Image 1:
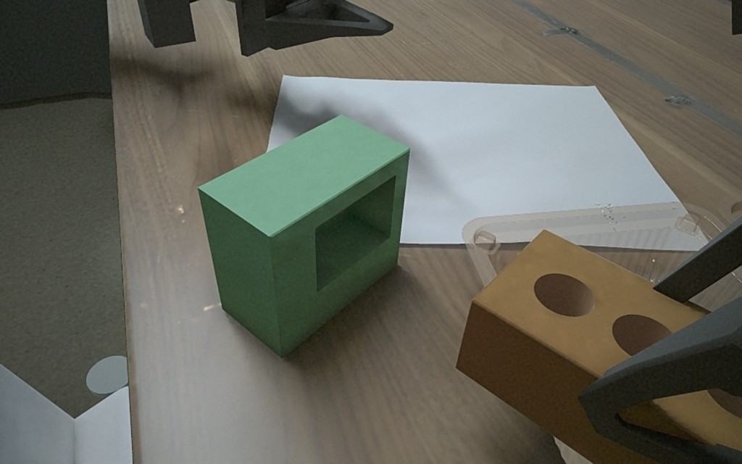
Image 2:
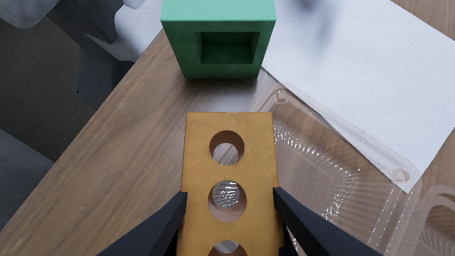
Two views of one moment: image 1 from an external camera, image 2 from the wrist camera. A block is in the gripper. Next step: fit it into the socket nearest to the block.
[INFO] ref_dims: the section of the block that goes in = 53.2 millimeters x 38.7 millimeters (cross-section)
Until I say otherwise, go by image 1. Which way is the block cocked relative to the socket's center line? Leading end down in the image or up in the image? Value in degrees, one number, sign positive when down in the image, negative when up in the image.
0
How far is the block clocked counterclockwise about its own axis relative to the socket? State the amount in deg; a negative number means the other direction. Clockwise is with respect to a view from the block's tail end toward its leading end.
-1
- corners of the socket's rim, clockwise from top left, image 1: [314, 228], [396, 174], [390, 237], [316, 293]
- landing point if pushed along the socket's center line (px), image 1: [356, 212]
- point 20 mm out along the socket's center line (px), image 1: [389, 253]
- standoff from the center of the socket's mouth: 74.5 mm
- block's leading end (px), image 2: [228, 121]
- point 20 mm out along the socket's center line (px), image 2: [227, 68]
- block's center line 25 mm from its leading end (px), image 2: [228, 156]
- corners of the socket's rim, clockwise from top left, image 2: [193, 31], [260, 31], [252, 63], [201, 64]
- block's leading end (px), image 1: [499, 296]
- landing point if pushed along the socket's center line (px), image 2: [226, 38]
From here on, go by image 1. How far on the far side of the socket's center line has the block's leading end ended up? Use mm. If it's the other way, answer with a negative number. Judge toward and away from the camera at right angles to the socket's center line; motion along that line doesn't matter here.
-9.7
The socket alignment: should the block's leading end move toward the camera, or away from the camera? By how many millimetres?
9.7 mm away
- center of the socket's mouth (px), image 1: [356, 233]
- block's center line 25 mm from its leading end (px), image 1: [558, 331]
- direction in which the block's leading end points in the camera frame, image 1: [-0.75, -0.45, 0.48]
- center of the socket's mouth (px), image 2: [227, 49]
